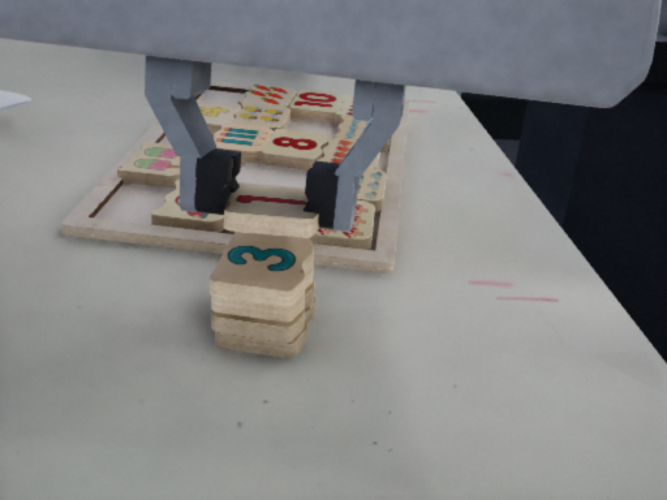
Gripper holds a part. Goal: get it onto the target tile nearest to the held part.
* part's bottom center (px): x=273, y=217
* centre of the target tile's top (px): x=265, y=258
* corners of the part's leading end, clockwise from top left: x=233, y=198, x=317, y=206, x=319, y=239, x=222, y=230
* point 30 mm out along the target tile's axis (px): x=268, y=171

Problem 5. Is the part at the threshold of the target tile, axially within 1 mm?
no
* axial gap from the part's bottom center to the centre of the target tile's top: 14 mm
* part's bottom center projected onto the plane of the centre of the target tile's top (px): x=271, y=256
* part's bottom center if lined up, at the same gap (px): x=267, y=219
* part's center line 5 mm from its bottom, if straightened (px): x=273, y=203

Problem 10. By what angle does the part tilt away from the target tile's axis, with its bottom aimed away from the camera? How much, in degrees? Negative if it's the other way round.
-10

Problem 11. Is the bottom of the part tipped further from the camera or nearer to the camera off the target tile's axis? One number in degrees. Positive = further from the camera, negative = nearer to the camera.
-10

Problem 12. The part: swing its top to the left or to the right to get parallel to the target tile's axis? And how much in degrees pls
2° left

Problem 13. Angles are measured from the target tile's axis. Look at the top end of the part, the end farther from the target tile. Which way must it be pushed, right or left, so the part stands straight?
Left

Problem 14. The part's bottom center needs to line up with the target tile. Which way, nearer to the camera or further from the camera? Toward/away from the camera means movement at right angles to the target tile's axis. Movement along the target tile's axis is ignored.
nearer

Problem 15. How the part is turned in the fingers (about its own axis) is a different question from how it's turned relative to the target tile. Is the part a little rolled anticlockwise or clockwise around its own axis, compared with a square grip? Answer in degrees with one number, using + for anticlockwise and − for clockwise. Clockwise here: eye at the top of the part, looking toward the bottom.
9

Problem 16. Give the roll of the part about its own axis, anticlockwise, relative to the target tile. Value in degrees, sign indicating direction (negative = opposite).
9
